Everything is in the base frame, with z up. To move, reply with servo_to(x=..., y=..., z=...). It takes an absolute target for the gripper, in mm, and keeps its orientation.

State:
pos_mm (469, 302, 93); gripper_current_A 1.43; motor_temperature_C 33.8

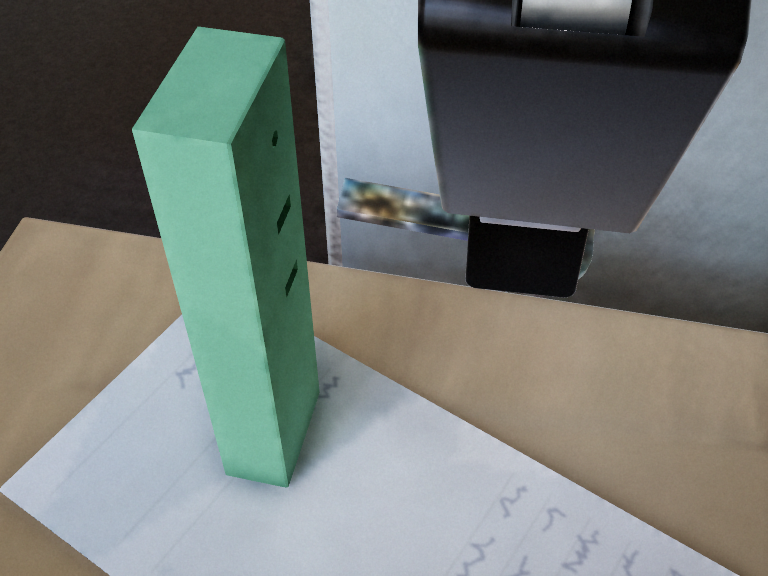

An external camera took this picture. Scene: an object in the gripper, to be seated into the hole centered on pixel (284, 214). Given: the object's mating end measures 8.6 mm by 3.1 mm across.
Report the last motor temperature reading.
33.8 C
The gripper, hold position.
servo_to(x=469, y=302, z=93)
